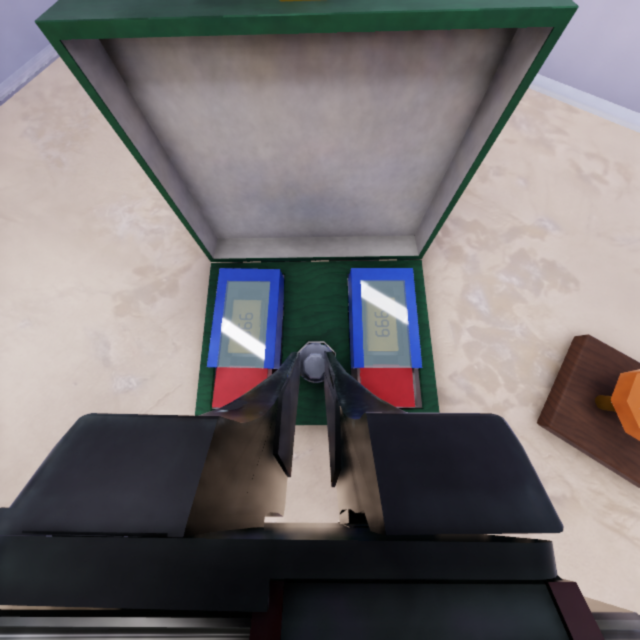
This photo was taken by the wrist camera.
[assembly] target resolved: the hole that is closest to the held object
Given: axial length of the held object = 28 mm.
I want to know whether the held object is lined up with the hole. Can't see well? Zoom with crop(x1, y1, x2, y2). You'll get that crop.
crop(260, 310, 360, 410)
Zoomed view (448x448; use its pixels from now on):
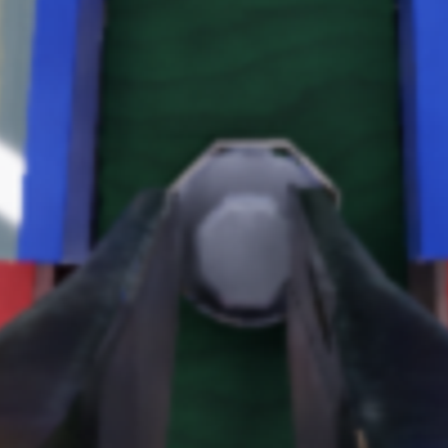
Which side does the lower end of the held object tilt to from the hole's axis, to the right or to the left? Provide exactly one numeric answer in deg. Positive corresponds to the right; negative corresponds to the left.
0
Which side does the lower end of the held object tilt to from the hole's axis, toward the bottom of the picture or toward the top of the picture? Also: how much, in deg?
Up, 10°
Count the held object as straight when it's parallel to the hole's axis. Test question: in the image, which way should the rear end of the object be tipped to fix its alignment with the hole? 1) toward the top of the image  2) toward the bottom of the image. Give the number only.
1
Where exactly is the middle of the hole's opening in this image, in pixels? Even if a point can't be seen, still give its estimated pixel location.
(251, 228)
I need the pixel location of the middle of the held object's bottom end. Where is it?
(252, 227)
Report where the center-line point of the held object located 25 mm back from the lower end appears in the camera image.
(247, 252)
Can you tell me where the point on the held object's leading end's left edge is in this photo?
(171, 227)
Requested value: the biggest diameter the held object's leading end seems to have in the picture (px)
163 px
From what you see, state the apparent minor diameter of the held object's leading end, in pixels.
160 px
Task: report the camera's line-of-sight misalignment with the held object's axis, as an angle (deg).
8°
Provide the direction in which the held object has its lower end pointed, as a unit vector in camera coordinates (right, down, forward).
[0.01, 0.05, 1.00]
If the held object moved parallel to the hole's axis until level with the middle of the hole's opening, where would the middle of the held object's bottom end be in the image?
(252, 228)
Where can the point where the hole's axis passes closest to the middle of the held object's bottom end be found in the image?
(250, 227)
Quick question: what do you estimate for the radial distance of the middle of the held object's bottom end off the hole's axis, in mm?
0 mm
